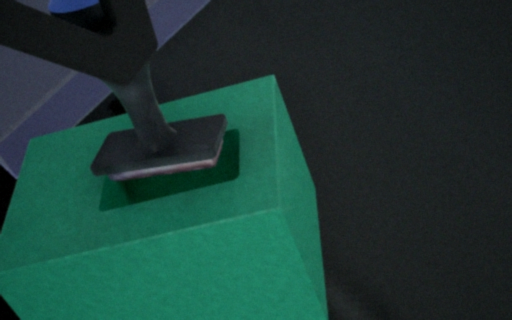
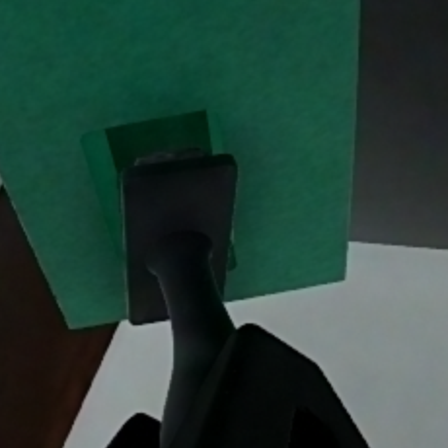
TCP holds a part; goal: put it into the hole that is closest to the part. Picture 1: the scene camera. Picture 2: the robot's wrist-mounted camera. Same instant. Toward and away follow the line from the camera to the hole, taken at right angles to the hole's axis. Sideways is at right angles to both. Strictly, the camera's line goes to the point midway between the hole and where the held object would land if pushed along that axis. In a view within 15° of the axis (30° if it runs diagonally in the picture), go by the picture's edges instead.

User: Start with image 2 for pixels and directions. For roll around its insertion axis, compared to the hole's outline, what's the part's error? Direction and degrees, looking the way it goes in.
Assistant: Clockwise 9.5°
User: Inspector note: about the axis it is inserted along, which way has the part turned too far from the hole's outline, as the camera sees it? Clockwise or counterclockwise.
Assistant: clockwise
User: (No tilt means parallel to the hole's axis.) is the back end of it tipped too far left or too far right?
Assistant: right
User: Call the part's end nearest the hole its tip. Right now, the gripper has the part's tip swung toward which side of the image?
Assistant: Left
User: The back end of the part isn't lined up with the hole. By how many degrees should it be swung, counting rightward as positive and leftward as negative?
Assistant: -6.4°
